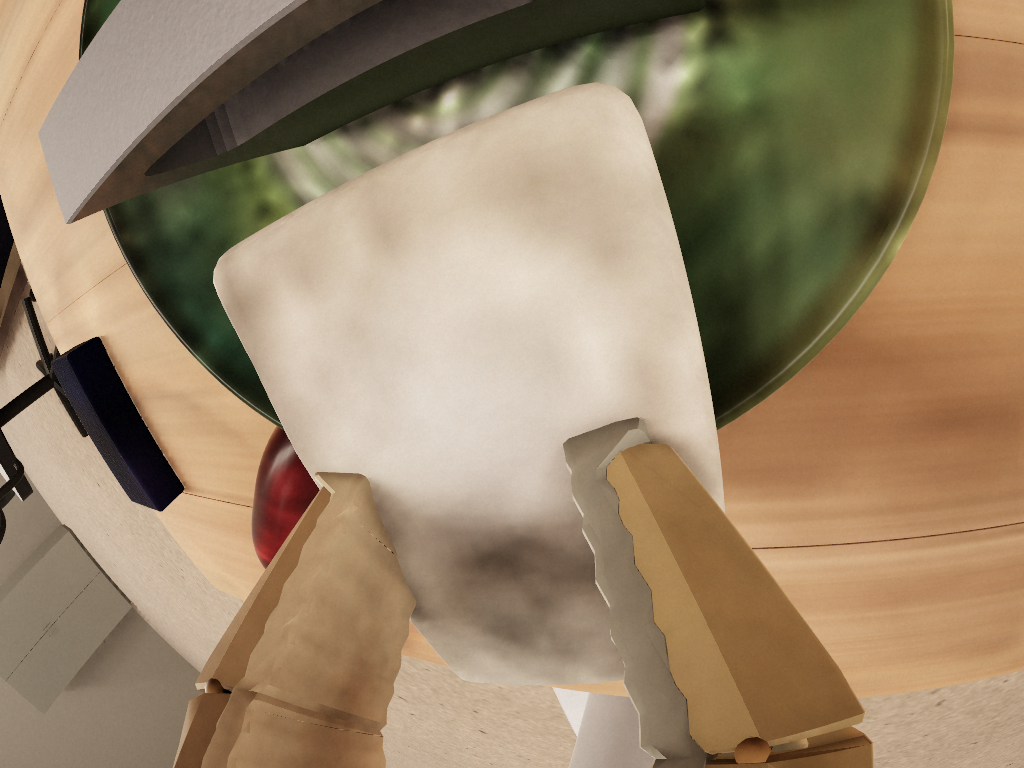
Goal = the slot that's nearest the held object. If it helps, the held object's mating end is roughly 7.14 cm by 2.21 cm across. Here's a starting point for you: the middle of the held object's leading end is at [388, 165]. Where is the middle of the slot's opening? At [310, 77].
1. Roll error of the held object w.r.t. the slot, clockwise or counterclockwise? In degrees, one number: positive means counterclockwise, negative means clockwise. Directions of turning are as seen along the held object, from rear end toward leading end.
-8
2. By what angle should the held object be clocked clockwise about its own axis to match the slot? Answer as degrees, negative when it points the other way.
-8
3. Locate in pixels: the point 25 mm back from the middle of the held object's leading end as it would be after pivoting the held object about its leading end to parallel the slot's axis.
[441, 315]
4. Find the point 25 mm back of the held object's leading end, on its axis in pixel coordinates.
[448, 317]
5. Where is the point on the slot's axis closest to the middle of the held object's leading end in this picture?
[346, 181]
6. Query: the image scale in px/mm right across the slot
6.8
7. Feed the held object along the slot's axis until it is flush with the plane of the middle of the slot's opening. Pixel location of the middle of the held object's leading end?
[353, 60]
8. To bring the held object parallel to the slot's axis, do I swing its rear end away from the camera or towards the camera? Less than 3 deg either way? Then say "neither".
Away
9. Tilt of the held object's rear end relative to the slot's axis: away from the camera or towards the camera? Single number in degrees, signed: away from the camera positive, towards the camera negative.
-7
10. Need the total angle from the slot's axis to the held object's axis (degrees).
7
